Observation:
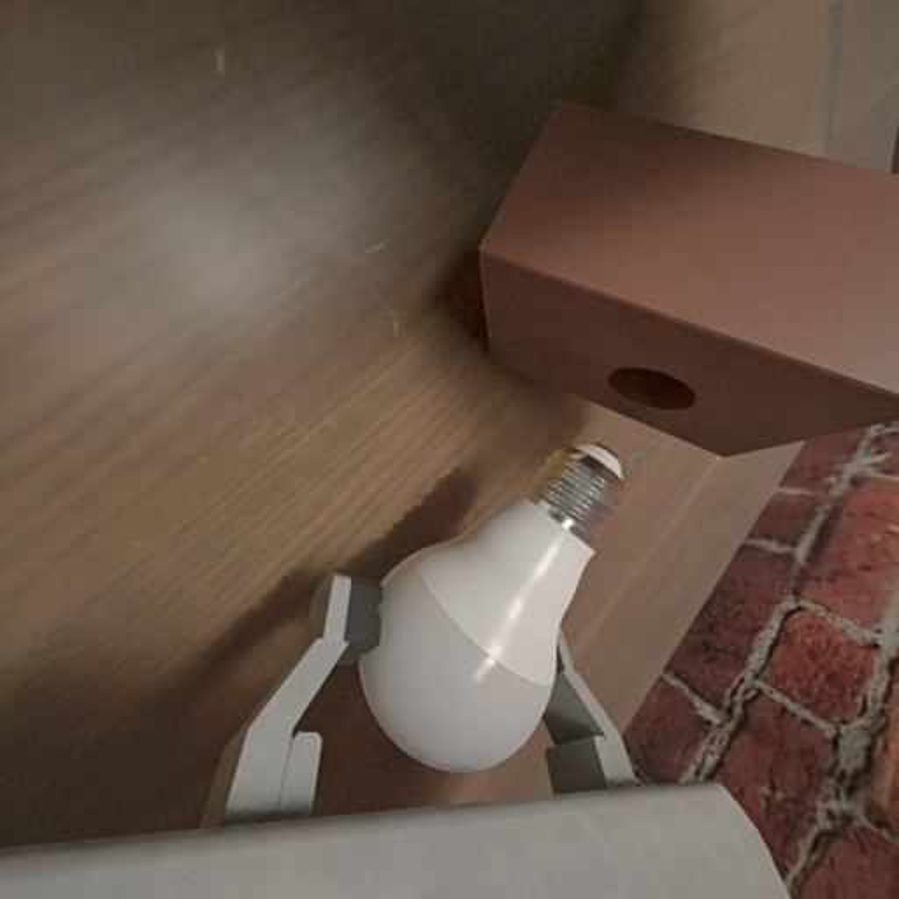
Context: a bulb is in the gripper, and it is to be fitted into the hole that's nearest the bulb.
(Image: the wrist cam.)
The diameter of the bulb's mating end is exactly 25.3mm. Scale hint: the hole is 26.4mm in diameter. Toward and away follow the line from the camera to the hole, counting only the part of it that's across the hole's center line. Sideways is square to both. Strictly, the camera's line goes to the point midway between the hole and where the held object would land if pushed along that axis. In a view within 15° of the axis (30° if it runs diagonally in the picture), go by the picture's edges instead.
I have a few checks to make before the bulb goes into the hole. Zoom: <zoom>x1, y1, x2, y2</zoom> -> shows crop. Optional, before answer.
<zoom>360, 190, 880, 710</zoom>
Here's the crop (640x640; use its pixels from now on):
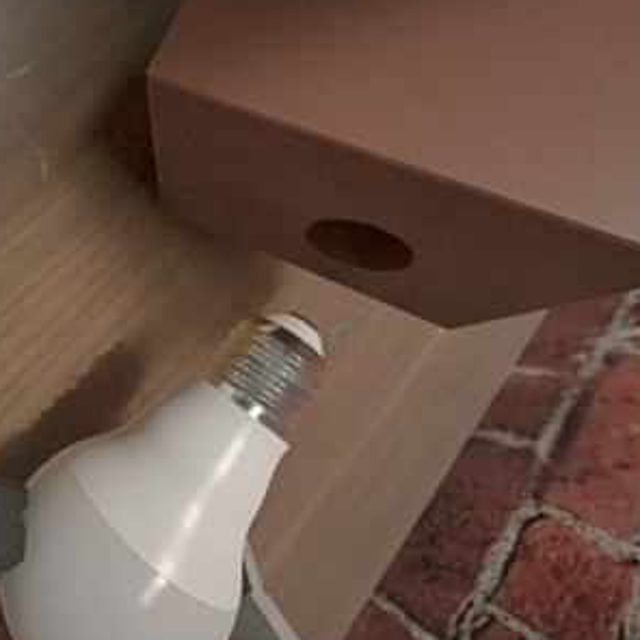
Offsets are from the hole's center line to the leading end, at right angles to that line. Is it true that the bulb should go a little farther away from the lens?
Yes
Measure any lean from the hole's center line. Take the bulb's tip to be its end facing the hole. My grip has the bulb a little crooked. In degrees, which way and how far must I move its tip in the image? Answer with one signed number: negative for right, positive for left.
11°
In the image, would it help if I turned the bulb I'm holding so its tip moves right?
No
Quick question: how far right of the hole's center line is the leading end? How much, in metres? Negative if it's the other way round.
-0.0035
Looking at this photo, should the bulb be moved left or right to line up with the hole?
It should be moved right.
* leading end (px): (304, 319)
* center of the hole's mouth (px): (356, 246)
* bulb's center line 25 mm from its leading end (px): (243, 397)
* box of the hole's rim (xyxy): [304, 218, 414, 271]
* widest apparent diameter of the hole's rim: 113 px
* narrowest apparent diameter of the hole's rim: 45 px
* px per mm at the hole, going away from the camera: 1.7
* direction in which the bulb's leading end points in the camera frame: [0.62, -0.79, -0.01]
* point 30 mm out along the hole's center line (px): (306, 348)
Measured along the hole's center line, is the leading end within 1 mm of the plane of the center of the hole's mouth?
no
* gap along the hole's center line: 0.0243 m
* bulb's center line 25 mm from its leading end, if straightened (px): (260, 408)
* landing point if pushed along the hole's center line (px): (344, 235)
